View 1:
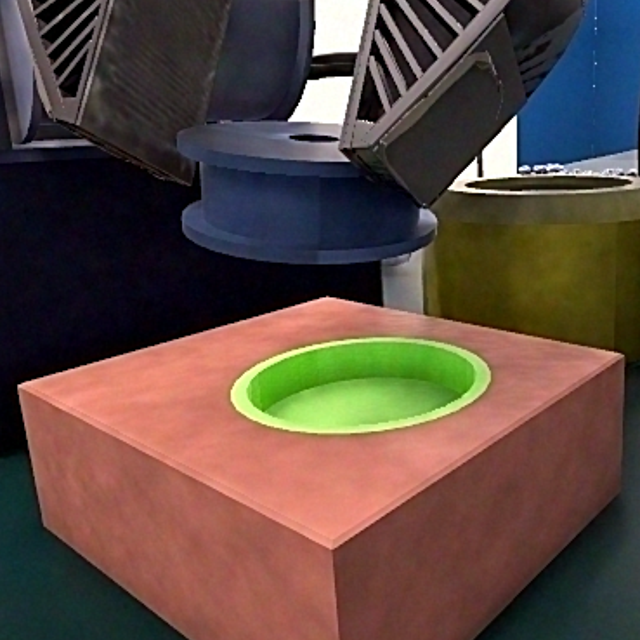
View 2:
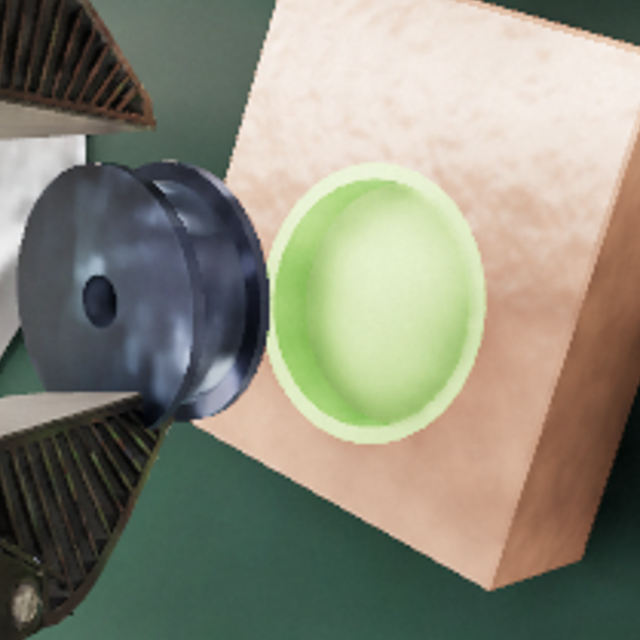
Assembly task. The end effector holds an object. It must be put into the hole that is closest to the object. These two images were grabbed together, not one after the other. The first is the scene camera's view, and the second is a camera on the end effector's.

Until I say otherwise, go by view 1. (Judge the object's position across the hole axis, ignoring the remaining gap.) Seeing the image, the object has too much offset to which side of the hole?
The left
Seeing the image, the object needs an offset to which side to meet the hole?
The right
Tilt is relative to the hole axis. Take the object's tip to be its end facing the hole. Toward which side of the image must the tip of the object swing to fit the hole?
Right
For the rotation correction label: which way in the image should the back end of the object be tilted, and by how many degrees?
Left, 5°
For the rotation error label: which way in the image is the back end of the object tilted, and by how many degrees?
Right, 5°
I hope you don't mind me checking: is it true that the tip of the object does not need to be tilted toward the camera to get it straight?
No
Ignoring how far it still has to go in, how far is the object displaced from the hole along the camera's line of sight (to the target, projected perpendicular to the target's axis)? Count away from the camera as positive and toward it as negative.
-10.3 mm
